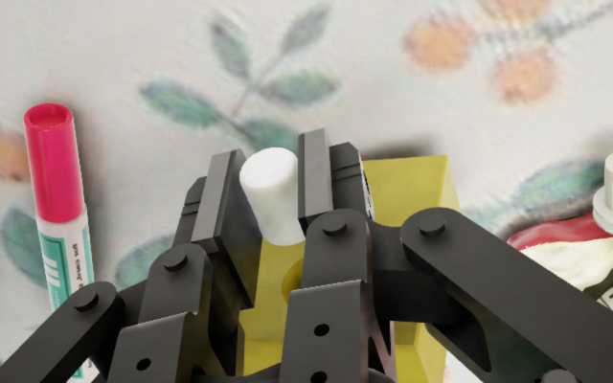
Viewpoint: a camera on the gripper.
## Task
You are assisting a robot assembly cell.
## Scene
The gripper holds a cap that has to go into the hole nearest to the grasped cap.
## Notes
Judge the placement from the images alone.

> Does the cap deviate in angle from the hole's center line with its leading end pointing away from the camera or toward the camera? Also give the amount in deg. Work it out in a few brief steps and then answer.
Leading end at [291, 220]
20 mm back along its center line: [266, 165]
If it were straight, that would be at [264, 162]
The difference has a component of 3.0 px toward the camera
At about 2.46 px/mm, that's 3.0 / 2.46 = 1.2 mm
Its rear end leans asin(1.2 / 20) = 3° that way, so its leading end points away from the camera
So: Away, 3°
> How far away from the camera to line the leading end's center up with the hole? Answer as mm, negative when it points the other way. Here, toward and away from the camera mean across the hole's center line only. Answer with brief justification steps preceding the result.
Leading end at [291, 220], hole at [318, 280]
Gap along the axis ≈ 20.2 mm
Pushed straight in, it lands at [315, 271]
Its miss has a component of 9.6 px away from the camera
Scale that way ≈ 2.66 px/mm
Offset = 9.6 / 2.66 = 3.6 mm
So: -3.6
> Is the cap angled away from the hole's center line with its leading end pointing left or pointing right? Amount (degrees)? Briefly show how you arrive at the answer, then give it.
Leading end at [291, 220]
20 mm back along its center line: [266, 165]
If it were straight, that would be at [264, 162]
The difference has a component of 0.3 px right
At about 4.24 px/mm, that's 0.3 / 4.24 = 0.1 mm
Its rear end leans asin(0.1 / 20) = 0° that way
So: 0°
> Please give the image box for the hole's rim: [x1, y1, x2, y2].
[281, 250, 356, 312]
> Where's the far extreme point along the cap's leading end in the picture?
[282, 201]
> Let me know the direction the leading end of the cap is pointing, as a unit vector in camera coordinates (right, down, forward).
[0.28, 0.68, 0.67]
